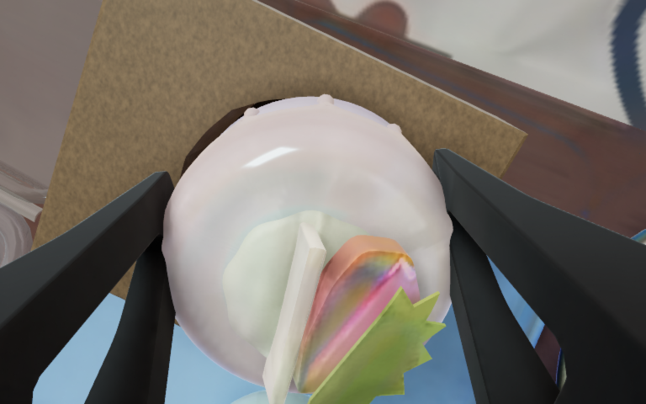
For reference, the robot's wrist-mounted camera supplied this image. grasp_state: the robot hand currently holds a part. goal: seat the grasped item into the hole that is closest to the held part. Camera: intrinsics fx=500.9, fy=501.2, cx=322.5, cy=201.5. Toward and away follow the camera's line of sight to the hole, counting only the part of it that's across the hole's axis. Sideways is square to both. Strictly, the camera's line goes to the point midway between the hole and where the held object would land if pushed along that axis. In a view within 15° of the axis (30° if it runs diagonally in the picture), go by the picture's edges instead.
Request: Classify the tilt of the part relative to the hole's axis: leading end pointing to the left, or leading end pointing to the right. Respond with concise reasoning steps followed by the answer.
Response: Leading end at (311, 217)
50 mm back along its center line: (307, 320)
If it were straight, that would be at (272, 302)
The difference has a component of 39.6 px to the right
At about 5.46 px/mm, that's 39.6 / 5.46 = 7.3 mm
Its tail end leans asin(7.3 / 50) = 8° that way, so its leading end points to the left
Answer: left

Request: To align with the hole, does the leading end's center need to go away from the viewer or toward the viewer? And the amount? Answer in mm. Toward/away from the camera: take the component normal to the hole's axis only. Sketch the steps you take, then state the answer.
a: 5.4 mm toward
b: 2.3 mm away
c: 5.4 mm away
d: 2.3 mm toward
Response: Leading end at (311, 217), hole at (289, 219)
Gap along the axis ≈ 4.9 mm
Pushed straight in, it lands at (314, 212)
Its miss has a component of 17.6 px toward the viewer
Scale that way ≈ 3.26 px/mm
Offset = 17.6 / 3.26 = 5.4 mm
Answer: c

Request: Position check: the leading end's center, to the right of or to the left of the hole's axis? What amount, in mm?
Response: right, 5.3 mm
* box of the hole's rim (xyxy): [176, 98, 409, 324]
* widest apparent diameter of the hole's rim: 240 px
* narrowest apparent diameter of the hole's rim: 220 px
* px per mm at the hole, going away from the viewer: 3.2
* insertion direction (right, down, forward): [0.12, -0.28, 0.95]
